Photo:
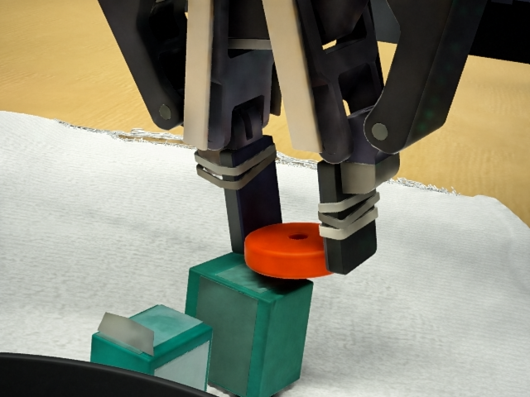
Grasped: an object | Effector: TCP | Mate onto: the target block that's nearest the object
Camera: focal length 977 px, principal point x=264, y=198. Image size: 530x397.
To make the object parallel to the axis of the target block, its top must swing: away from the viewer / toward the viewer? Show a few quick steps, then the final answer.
If it were straight, the object would be seen about 68° from end-on
It's seen about 71° from end-on
Its top leans 71 - 68 = 3° away from the viewer, so its leading end points toward the viewer
Answer: toward
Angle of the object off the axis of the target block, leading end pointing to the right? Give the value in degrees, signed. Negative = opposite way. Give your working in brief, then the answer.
Leading end at x=298, y=262
10 mm back along its center line: x=298, y=234
If it were straight, that would be at x=302, y=234
The difference has a component of 4.4 px to the left
At about 2.98 px/mm, that's 4.4 / 2.98 = 1.5 mm
Its top leans asin(1.5 / 10) = 9° that way, so its leading end points to the right
Answer: 9
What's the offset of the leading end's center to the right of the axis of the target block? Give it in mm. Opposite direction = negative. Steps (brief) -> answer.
Leading end at x=298, y=262, target block at x=252, y=271
Gap along the axis ≈ 5.5 mm
Pushed straight on, it lands at x=296, y=277
Its miss has a component of 44.4 px to the right
Scale that way ≈ 2.94 px/mm
Offset = 44.4 / 2.94 = 15.1 mm
Answer: 15.1
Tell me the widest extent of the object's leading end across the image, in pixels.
106 px
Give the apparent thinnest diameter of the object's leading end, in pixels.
35 px
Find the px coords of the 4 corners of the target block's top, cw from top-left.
x=189, y=265, x=236, y=247, x=315, y=278, x=270, y=299
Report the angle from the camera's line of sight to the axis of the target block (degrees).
67°
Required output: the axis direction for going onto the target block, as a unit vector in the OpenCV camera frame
[-0.12, 0.94, 0.32]
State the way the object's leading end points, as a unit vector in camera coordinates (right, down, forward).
[0.03, 0.96, 0.26]
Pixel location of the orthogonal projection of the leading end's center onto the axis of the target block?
x=254, y=257
